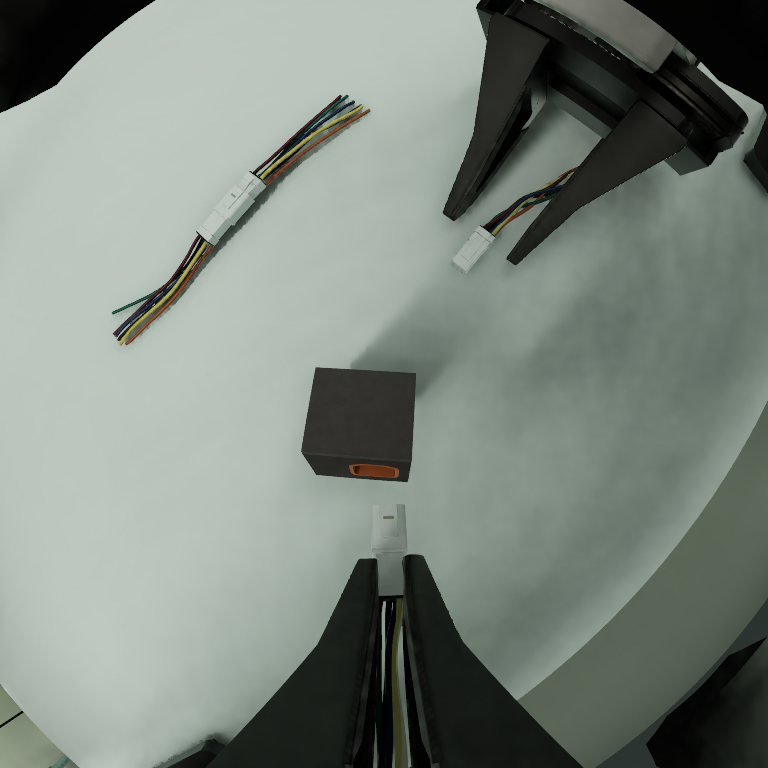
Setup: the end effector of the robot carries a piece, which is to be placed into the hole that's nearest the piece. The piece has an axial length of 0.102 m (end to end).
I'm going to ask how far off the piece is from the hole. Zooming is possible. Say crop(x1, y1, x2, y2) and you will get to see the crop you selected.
crop(280, 420, 490, 630)
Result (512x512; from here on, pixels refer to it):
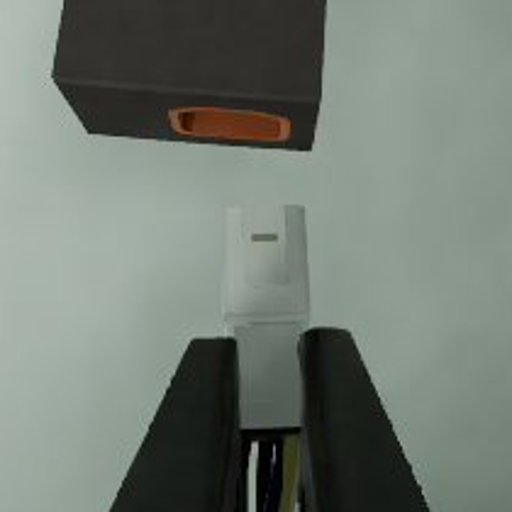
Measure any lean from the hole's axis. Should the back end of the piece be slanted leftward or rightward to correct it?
It should be slanted leftward.
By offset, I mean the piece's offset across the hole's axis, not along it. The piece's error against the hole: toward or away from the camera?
Away
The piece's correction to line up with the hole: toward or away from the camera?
Toward
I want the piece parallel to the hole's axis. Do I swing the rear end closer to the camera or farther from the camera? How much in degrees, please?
Farther, 12 degrees
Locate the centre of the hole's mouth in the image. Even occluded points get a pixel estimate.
x=229, y=125
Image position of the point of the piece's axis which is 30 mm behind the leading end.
x=272, y=467
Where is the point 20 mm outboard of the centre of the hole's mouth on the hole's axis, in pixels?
x=214, y=296
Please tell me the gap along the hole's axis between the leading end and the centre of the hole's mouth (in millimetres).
9.5 mm
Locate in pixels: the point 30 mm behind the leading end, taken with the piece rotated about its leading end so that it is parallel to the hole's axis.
x=243, y=467
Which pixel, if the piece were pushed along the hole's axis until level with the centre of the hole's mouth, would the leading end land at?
x=269, y=141
